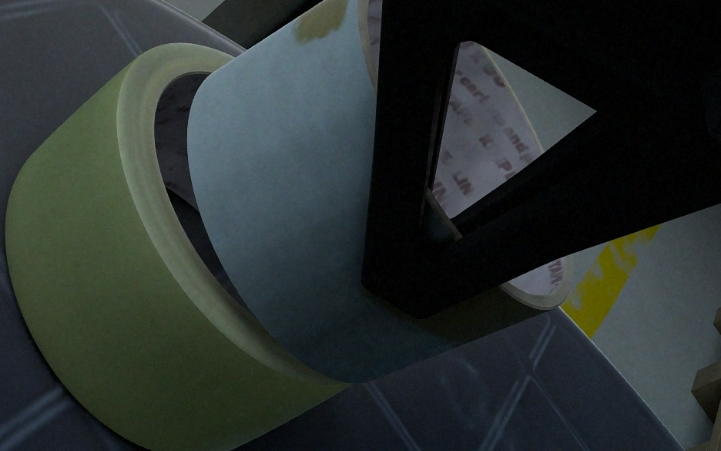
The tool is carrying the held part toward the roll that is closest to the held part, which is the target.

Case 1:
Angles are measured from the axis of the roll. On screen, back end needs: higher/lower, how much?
Higher, 6°
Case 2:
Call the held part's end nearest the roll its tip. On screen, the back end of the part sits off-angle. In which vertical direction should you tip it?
Up
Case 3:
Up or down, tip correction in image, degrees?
Down 6°
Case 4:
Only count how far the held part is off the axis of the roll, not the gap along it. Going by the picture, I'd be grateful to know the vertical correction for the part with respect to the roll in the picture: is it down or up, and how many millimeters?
Up, 8.1 mm
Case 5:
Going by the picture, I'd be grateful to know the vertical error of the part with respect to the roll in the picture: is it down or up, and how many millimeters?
Down, 8.1 mm
